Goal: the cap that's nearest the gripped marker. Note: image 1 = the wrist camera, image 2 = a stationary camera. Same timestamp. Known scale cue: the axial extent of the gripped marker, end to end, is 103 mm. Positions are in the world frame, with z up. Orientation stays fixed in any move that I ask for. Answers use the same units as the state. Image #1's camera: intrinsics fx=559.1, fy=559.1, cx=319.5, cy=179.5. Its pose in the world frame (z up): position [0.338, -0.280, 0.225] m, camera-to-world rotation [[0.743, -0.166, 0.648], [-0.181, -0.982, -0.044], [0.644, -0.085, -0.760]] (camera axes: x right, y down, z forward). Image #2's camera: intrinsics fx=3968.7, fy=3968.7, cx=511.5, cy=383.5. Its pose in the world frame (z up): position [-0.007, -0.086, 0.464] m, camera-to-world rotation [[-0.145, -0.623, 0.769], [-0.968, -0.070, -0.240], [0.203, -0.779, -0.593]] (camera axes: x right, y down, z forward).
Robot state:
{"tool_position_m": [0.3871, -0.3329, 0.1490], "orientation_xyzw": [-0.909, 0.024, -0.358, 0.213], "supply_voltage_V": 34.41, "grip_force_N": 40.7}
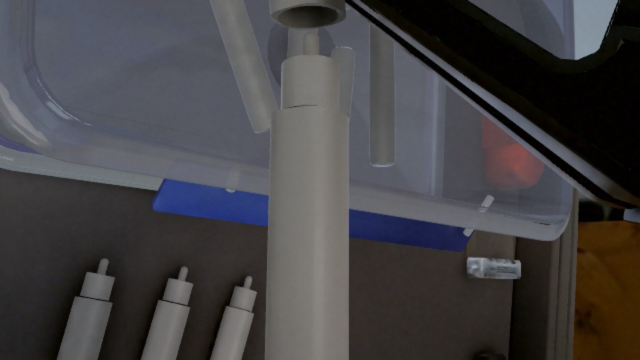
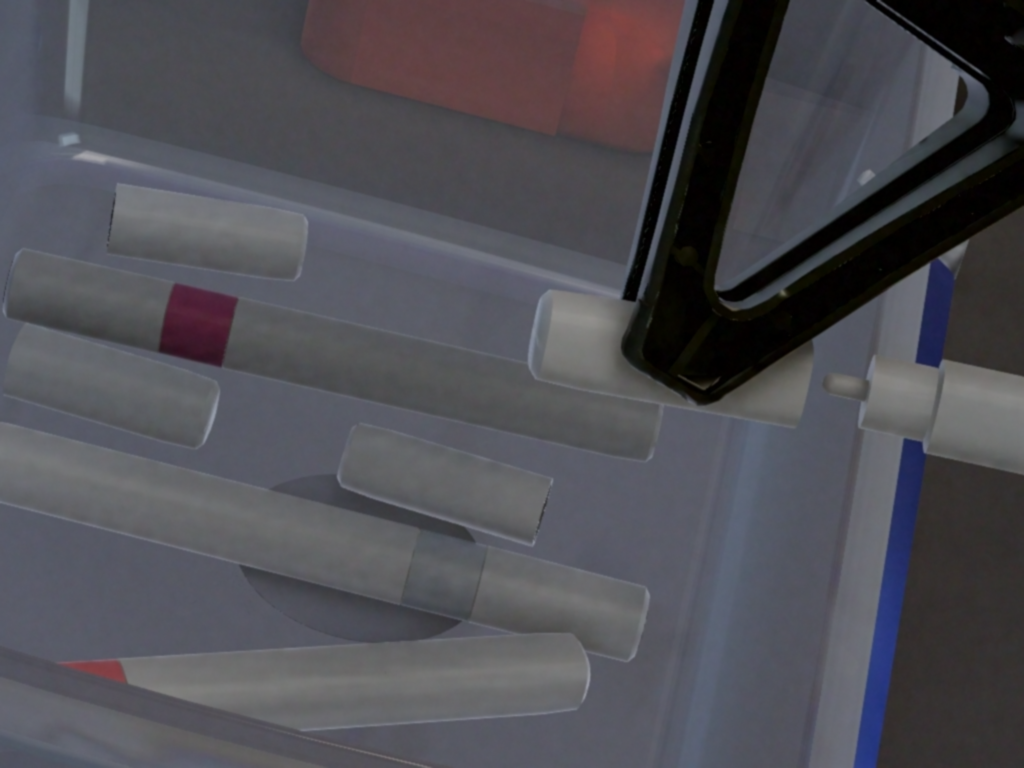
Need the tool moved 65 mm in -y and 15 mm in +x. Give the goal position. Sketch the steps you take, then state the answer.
Now at [0.3871, -0.3329, 0.1490]
Move by [0.0150, -0.0650, 0.0000]
x: 0.3871 + 0.0150 = 0.4021
y: -0.3329 - 0.0650 = -0.3979
z: 0.1490 + 0.0000 = 0.1490
Answer: [0.4021, -0.3979, 0.1490]
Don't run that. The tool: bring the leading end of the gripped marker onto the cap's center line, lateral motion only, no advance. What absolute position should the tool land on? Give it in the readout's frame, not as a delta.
[0.3870, -0.3329, 0.1486]
